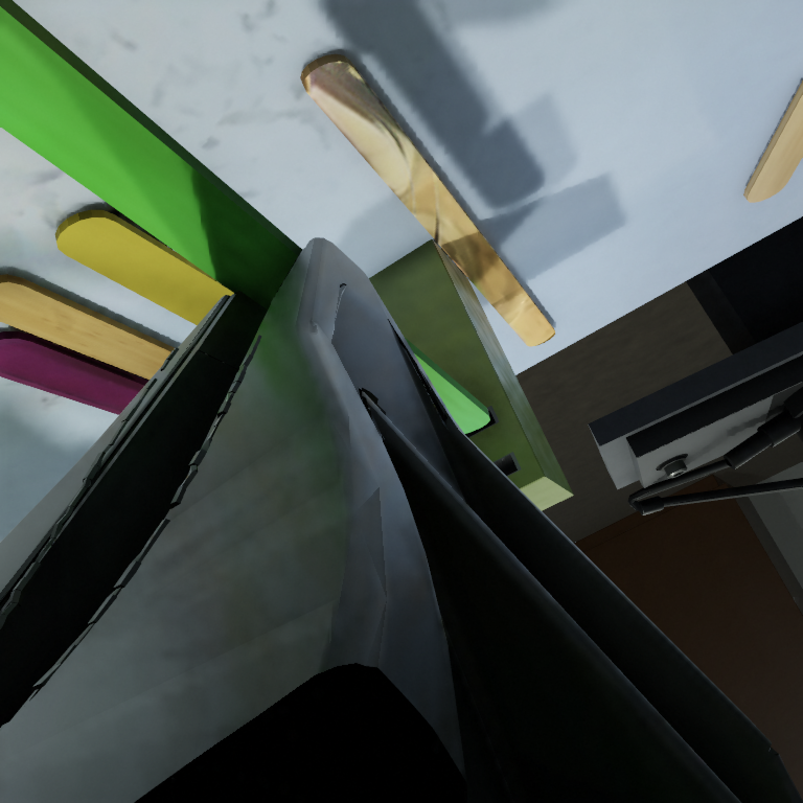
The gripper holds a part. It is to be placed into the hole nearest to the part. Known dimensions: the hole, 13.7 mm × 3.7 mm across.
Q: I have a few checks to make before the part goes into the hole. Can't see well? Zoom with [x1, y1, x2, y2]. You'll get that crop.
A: [390, 350, 570, 530]
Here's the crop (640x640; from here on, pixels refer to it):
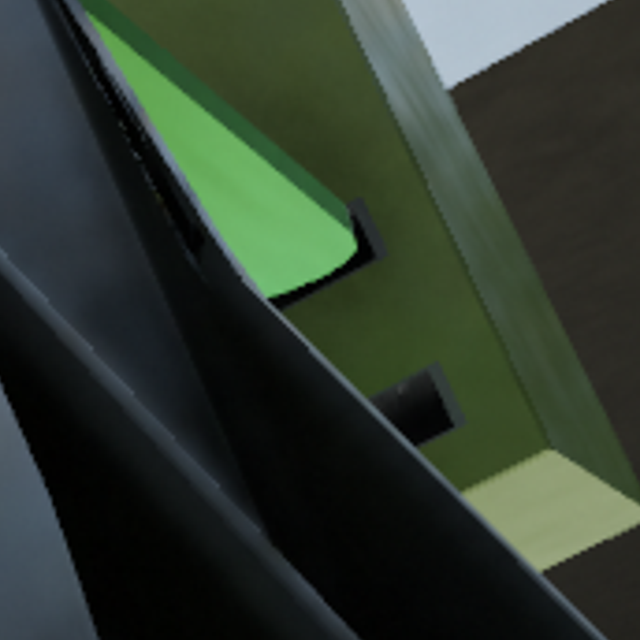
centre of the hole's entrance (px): (262, 286)
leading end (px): (281, 278)
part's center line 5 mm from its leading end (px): (247, 251)

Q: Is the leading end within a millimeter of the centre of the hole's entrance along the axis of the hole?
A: no
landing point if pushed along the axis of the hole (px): (308, 295)

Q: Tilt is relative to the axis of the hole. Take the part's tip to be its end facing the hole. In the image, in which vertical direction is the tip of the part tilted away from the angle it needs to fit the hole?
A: Down

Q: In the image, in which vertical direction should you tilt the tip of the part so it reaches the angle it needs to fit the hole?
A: Up

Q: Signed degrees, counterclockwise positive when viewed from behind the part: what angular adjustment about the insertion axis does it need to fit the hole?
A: +10

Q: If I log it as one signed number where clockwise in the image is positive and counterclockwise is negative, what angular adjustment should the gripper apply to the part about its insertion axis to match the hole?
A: -10°

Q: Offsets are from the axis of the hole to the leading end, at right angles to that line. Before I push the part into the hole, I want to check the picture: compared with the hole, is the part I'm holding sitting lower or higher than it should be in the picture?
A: lower
